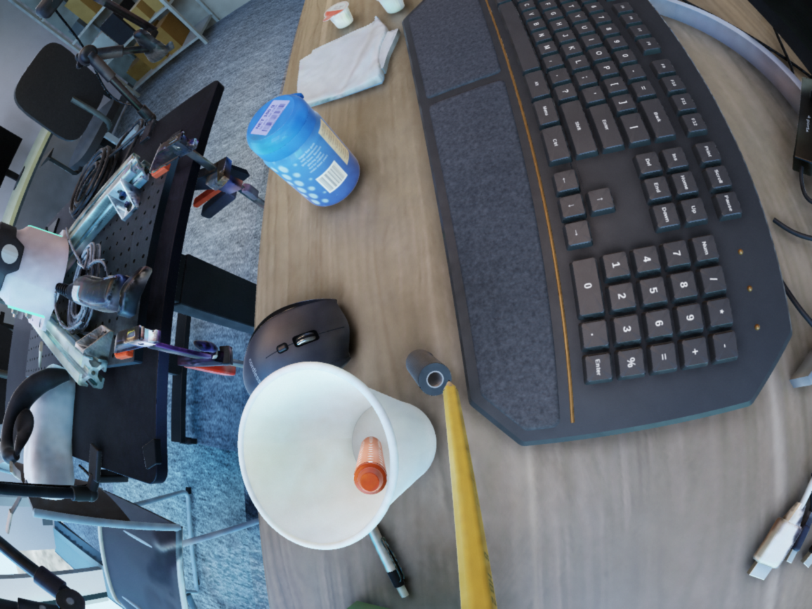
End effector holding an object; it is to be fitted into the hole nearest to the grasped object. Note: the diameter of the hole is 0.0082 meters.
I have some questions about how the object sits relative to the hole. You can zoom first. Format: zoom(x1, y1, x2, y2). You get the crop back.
zoom(390, 320, 490, 420)
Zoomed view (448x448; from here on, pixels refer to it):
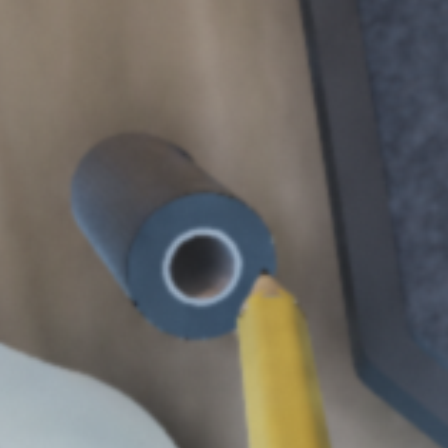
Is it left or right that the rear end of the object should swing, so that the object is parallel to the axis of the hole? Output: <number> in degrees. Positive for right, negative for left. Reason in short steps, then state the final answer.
Leading end at [264, 270]
30 mm back along its center line: [279, 371]
If it were straight, that would be at [335, 334]
The difference has a component of 53.0 px left
At about 9.5 px/mm, that's 53.0 / 9.5 = 5.6 mm
Its rear end leans asin(5.6 / 30) = 11° that way, so its leading end points right
So: 11
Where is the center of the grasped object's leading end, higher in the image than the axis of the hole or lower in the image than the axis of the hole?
higher
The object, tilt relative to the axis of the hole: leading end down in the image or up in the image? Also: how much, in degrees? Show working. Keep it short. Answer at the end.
Leading end at [264, 270]
30 mm back along its center line: [279, 371]
If it were straight, that would be at [335, 334]
The difference has a component of 35.9 px down in the image
At about 9.35 px/mm, that's 35.9 / 9.35 = 3.8 mm
Its rear end leans asin(3.8 / 30) = 7° that way, so its leading end points up in the image
So: up, 7 degrees
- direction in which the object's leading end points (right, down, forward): [0.05, -0.16, 0.99]
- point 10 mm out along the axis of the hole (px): [220, 285]
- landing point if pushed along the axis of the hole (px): [248, 256]
